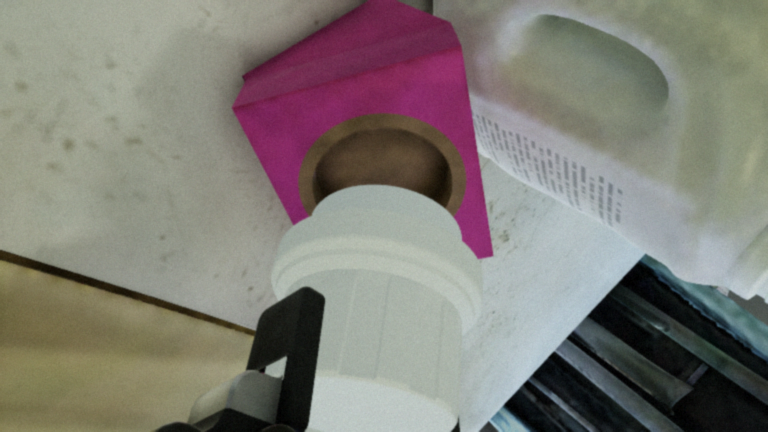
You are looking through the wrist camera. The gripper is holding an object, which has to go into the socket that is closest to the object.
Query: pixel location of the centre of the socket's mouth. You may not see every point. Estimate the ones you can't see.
[382, 189]
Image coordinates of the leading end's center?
[385, 237]
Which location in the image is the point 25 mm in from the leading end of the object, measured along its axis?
[375, 294]
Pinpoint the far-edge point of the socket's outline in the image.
[384, 241]
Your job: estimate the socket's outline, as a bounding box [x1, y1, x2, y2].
[312, 127, 452, 241]
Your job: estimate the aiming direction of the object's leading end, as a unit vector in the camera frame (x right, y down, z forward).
[0.13, -0.76, 0.63]
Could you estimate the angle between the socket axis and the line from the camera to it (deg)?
36°
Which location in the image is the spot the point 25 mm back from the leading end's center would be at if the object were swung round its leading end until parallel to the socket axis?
[387, 286]
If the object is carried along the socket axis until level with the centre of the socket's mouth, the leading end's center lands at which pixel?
[383, 190]
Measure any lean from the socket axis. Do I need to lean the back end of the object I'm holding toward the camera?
Yes.
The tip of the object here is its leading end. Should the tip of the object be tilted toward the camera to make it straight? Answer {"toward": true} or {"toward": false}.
{"toward": false}
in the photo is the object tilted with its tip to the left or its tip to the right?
right
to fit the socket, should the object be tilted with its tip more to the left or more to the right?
left
